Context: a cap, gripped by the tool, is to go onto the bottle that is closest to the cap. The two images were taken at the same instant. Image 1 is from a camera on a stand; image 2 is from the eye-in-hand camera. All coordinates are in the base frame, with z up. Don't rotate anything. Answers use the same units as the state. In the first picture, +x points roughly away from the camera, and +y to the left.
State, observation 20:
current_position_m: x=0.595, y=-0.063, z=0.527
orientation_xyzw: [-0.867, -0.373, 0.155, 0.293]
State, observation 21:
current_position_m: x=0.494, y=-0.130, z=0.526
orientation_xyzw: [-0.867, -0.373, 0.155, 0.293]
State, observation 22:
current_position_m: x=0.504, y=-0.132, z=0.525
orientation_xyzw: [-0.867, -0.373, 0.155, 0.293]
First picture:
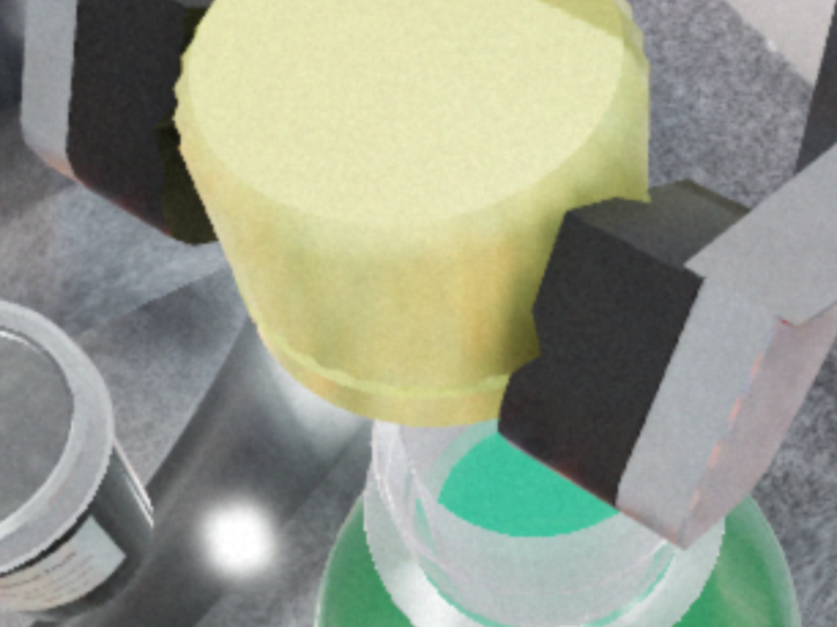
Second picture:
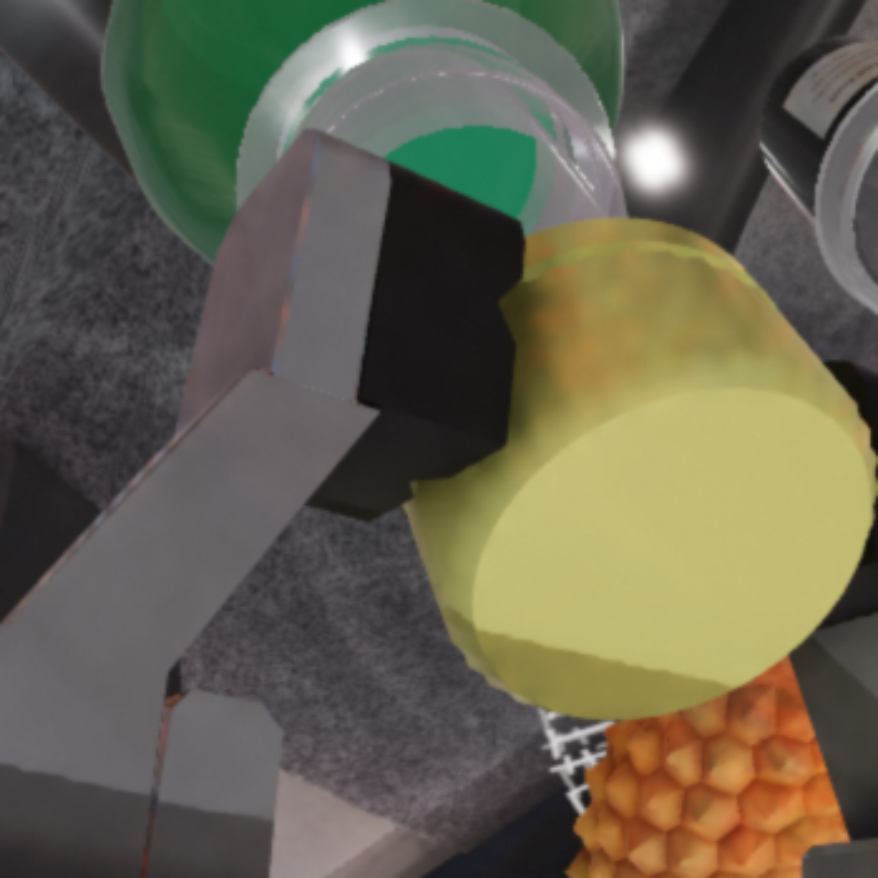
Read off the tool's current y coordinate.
-0.132 m

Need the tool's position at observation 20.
x=0.595, y=-0.063, z=0.527

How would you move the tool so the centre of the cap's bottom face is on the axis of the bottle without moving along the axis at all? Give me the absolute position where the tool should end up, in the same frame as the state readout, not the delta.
x=0.492, y=-0.137, z=0.525
